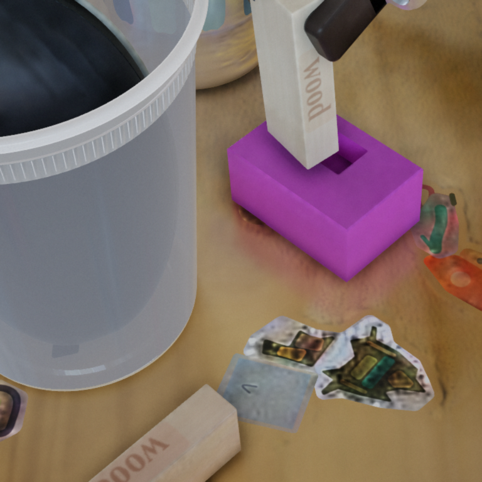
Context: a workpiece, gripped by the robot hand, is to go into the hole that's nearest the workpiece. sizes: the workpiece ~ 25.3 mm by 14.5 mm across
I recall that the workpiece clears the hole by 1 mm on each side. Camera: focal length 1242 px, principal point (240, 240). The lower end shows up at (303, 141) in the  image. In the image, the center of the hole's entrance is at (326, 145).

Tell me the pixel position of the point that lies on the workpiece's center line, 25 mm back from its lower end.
(298, 93)
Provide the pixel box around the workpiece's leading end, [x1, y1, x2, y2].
[267, 112, 339, 170]
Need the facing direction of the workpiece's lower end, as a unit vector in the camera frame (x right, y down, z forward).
[0.11, 0.60, 0.79]
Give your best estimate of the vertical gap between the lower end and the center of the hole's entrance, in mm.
6.9 mm
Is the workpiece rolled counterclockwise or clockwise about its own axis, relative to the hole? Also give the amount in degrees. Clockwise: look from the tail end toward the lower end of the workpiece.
clockwise, 10 deg
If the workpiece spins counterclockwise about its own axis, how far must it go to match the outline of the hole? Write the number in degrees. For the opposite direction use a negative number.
+10
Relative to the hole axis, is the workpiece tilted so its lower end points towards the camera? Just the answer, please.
no
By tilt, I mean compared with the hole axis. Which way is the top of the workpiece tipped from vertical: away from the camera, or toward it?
toward
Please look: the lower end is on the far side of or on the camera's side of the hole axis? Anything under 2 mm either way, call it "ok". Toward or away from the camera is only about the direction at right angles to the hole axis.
camera's side
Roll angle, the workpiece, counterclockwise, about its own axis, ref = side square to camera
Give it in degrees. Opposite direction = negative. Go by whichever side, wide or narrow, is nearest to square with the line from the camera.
+32
